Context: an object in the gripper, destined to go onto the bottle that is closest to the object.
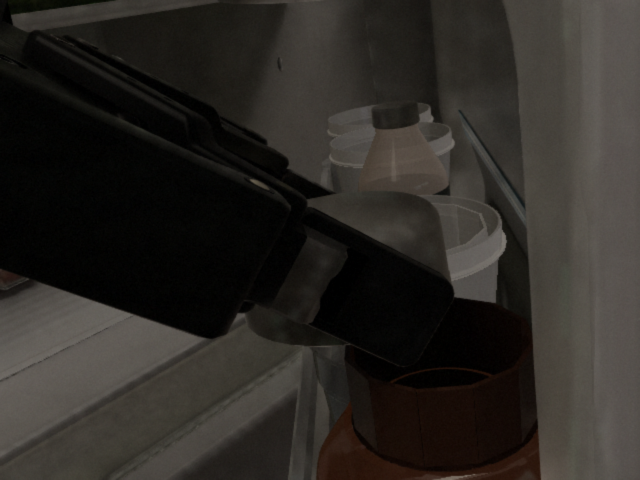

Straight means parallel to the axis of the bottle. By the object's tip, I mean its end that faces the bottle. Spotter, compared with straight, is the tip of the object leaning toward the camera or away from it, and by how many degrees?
Toward the camera, 4°
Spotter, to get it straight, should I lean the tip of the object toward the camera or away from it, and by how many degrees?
Away from the camera, 4°
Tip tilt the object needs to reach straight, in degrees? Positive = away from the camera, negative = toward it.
+4°
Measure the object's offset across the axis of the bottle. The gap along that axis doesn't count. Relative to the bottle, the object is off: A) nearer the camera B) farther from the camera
B
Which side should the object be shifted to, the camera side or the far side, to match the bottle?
The camera side, 8.3 mm.
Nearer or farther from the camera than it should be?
farther
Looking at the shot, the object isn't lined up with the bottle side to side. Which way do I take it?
Right
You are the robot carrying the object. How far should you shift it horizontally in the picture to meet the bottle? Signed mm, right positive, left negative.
+21.4 mm
